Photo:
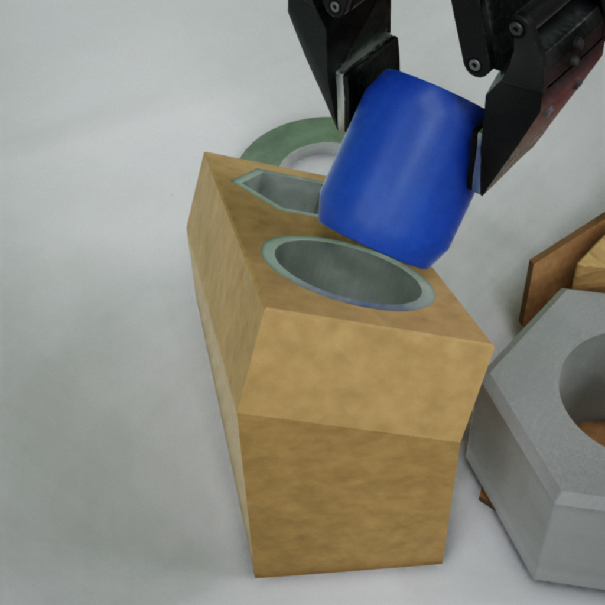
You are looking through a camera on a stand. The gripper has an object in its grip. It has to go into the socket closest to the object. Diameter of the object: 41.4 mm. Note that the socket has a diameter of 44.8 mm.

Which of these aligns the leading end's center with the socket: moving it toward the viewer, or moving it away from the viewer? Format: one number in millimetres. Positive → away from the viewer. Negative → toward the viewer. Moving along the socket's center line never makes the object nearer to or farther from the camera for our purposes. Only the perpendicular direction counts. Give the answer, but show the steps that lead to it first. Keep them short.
Leading end at (372, 244), socket at (348, 270)
Gap along the axis ≈ 8.2 mm
Pushed straight in, it lands at (365, 270)
Its miss has a component of 5.6 px away from the viewer
Scale that way ≈ 1.08 px/mm
Offset = 5.6 / 1.08 = 5.2 mm
=> -5.2
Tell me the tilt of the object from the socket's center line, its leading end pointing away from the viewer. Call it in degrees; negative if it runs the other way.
-13
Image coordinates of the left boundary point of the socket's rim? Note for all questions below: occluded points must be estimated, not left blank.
(275, 249)
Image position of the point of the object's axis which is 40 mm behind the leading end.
(430, 119)
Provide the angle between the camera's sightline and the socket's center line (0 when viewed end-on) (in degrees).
71°
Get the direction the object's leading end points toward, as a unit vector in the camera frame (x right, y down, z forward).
[-0.41, 0.90, 0.14]
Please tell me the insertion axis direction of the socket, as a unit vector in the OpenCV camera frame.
[-0.25, 0.90, 0.36]
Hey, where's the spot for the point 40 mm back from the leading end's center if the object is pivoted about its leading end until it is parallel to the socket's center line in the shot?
(412, 114)
